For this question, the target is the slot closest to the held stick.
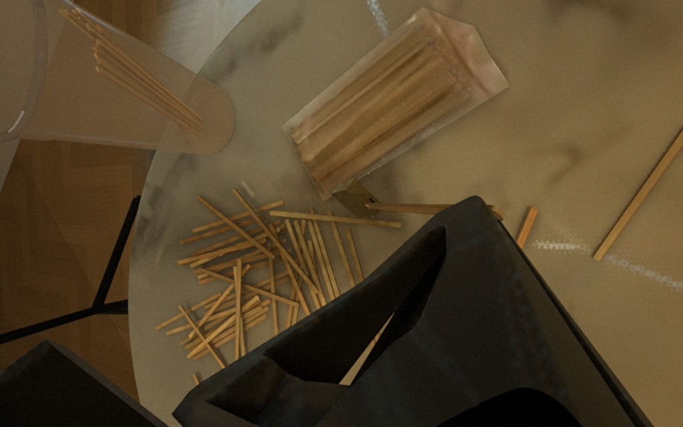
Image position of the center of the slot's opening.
[372, 201]
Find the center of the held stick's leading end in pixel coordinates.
[367, 205]
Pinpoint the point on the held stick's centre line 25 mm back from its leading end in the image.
[377, 206]
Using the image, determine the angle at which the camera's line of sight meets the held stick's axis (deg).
14
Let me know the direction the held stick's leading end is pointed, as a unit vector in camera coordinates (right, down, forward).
[-0.16, -0.04, 0.99]
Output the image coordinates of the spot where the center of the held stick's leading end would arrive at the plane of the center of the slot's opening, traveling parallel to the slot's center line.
[366, 205]
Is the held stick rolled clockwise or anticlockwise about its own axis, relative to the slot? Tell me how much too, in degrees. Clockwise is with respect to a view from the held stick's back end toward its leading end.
Hard to tell from this view: probably between 17° clockwise and 22° anticlockwise. I'd look again from closer, or from another side.
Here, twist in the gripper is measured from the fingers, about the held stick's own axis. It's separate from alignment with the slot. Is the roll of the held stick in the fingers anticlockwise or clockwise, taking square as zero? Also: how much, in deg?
Hard to tell from this view: somewhere between 28° clockwise and 11° anticlockwise. A closer look or another angle would help.
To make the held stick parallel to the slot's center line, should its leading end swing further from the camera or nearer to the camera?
nearer
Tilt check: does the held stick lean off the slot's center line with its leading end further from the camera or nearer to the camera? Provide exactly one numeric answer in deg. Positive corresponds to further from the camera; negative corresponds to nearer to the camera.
13
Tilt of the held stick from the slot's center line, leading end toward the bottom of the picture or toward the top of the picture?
up
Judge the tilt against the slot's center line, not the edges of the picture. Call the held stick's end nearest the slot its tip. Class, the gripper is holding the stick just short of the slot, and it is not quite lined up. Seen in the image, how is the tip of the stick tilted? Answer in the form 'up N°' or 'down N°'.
up 2°
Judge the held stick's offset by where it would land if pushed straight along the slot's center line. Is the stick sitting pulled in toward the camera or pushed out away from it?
Pulled in toward the camera, 4.9 mm.
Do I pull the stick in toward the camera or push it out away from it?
Push it out away from the camera, 4.9 mm.
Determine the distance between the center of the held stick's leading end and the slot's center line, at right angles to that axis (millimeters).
5.8
